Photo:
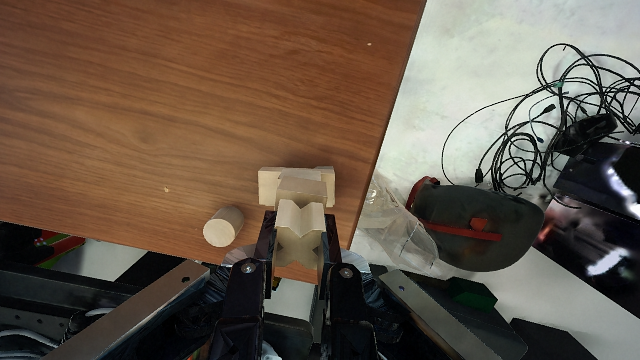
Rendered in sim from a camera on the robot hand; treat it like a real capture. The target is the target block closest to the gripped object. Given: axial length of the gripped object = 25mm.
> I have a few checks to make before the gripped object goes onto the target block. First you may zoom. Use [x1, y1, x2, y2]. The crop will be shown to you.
[260, 160, 360, 260]
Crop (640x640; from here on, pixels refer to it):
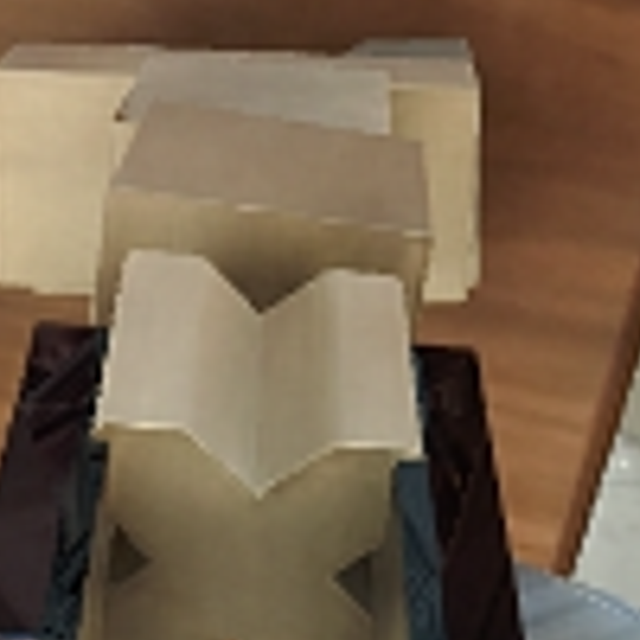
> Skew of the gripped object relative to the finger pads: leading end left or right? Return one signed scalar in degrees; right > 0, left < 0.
0
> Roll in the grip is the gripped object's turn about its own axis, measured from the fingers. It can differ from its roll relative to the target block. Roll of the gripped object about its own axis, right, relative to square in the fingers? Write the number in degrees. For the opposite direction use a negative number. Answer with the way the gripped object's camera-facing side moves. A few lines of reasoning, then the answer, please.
Across its leading end, its midline runs from (114, 367) to (384, 392)
Square in the fingers, that would run from (114, 371) to (385, 388)
So it's rolled about 2° right
Answer: 2
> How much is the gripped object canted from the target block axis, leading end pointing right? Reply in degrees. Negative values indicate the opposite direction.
-4
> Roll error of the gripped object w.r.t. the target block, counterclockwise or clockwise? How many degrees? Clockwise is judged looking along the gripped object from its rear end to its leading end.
counterclockwise, 1°
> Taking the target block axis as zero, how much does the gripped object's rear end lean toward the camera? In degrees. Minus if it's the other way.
-8
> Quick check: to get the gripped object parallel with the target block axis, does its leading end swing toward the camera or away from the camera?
away
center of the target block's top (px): (248, 360)
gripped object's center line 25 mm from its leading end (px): (242, 570)
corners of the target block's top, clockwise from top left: (103, 184), (436, 234), (384, 524), (68, 479)
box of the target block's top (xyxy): [68, 184, 436, 524]
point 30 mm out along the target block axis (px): (217, 534)
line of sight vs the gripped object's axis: 34°
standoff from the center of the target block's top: 4.2 mm
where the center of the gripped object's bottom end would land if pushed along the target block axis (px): (254, 360)
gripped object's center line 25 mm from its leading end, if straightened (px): (225, 527)
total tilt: 9°
